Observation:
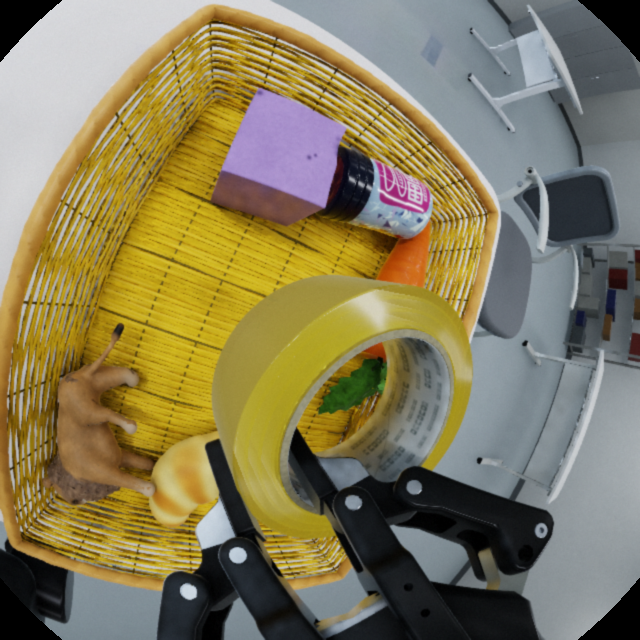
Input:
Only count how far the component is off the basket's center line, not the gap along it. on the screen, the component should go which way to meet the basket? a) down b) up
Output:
b
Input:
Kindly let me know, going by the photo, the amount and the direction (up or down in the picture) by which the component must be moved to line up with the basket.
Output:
Up, 11 mm
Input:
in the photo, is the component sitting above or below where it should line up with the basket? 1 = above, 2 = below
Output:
2
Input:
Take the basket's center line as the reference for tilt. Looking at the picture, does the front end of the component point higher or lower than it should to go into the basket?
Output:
higher
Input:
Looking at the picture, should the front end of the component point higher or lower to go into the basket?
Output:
lower
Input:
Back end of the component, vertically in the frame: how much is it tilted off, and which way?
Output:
5°, down
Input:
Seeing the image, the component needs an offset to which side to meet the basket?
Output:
The left
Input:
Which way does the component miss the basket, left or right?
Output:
right
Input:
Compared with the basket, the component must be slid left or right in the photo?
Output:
Left
